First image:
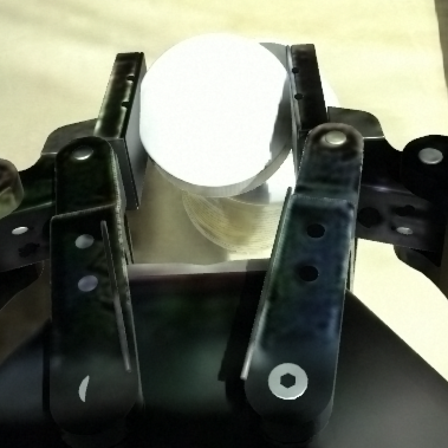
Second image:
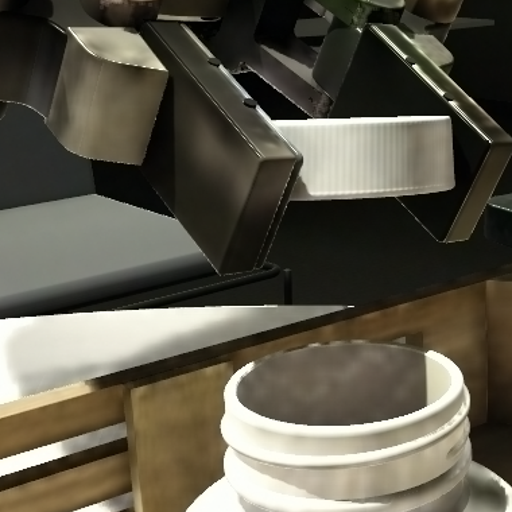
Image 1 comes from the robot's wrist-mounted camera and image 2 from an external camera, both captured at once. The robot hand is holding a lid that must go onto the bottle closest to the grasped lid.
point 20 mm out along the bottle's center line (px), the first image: (275, 52)
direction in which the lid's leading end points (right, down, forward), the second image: [0.03, 0.99, 0.12]
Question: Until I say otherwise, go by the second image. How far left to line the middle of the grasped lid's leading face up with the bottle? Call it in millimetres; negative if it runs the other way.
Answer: -0.6
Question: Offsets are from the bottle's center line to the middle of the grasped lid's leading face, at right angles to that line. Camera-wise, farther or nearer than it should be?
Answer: Farther
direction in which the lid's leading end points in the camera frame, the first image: [0.05, 0.37, 0.93]
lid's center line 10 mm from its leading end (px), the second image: (328, 128)
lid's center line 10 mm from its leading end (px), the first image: (215, 107)
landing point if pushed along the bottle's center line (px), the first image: (216, 152)
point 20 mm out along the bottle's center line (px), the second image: (337, 247)
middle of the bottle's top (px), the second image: (344, 379)
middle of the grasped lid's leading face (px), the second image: (331, 190)
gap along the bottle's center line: 22.2 mm
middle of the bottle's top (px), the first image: (268, 85)
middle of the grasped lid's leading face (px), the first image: (218, 120)
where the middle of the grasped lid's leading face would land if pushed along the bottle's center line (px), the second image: (337, 320)
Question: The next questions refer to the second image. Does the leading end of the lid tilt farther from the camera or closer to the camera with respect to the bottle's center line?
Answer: closer
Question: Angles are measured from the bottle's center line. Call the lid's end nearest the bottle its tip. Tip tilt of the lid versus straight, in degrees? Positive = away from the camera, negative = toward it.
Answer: -8.9°
